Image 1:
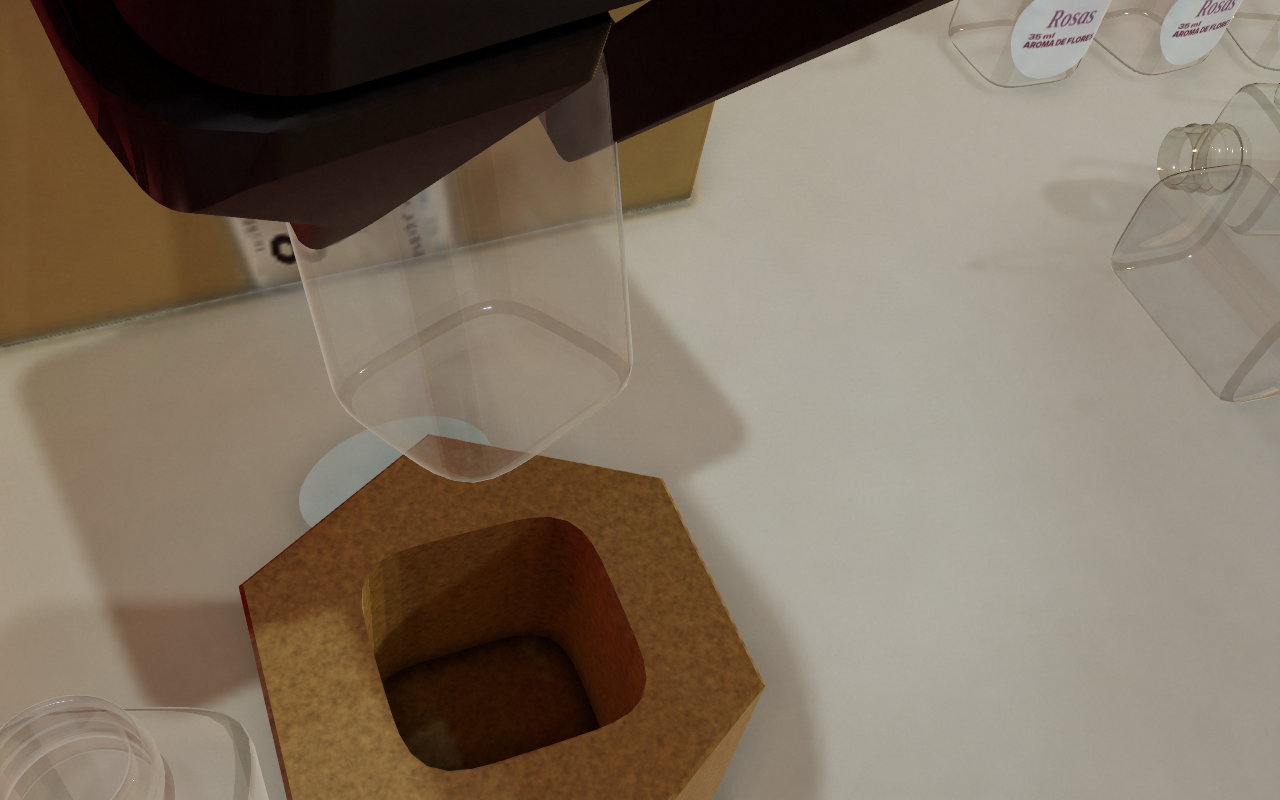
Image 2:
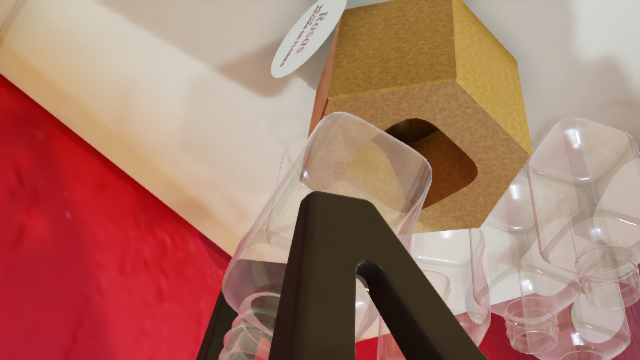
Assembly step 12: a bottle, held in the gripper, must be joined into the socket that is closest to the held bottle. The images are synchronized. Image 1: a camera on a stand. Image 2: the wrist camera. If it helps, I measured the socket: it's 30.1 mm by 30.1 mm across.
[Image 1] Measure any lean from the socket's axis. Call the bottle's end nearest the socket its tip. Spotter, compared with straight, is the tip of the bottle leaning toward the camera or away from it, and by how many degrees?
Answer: Toward the camera, 11°

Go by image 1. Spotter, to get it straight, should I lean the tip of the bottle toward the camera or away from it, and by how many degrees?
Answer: Away from the camera, 11°

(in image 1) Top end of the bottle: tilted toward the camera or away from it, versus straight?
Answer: Away

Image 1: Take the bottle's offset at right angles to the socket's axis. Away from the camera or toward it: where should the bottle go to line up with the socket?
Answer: Toward it

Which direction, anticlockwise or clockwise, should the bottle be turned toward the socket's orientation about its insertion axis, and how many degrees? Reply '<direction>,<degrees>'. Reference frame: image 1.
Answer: clockwise,23

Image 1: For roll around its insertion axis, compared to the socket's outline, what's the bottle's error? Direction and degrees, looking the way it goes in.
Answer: Counterclockwise 23°

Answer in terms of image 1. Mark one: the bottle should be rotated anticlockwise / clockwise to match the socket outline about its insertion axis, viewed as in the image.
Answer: clockwise

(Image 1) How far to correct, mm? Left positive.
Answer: -4 mm

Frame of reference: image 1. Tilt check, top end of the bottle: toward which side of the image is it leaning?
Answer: Left
